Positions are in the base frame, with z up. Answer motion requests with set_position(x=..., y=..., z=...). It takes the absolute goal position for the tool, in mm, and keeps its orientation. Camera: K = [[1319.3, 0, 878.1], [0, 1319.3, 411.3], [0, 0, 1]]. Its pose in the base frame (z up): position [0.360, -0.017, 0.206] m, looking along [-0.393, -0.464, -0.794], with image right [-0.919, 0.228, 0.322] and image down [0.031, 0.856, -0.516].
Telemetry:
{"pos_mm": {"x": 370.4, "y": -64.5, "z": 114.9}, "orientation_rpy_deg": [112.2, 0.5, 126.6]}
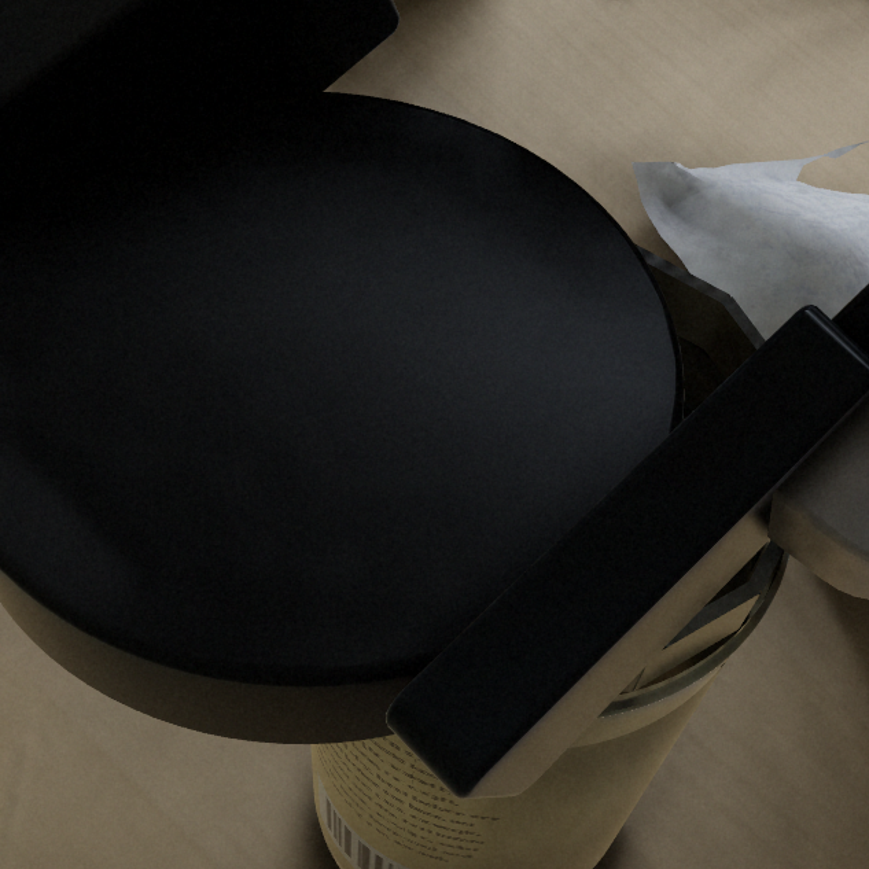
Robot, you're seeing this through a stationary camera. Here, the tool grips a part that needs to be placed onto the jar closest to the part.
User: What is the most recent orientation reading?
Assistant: [112.2, 0.5, 126.6]
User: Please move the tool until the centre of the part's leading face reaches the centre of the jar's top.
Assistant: set_position(x=351.6, y=-66.9, z=110.1)
